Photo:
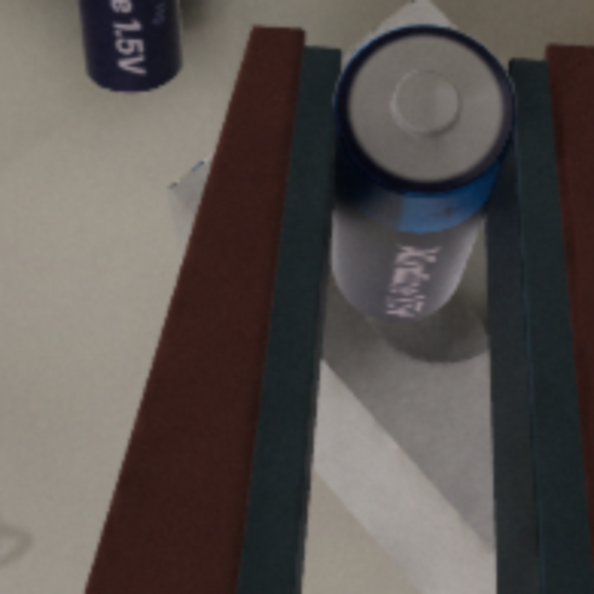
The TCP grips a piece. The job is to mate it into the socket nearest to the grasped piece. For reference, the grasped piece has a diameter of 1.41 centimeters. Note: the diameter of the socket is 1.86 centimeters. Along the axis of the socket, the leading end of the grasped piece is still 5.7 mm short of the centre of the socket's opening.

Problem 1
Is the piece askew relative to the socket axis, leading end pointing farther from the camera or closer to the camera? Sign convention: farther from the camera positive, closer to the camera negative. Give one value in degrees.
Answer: 6
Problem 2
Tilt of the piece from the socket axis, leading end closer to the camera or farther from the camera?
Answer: farther
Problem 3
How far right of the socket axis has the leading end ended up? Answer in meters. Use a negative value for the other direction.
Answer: -0.005
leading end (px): [397, 257]
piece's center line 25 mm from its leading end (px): [409, 193]
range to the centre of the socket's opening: 16.2 cm
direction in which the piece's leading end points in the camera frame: [-0.07, 0.38, 0.92]
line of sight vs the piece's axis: 14°
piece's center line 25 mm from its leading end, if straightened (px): [416, 168]
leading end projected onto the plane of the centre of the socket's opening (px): [393, 274]
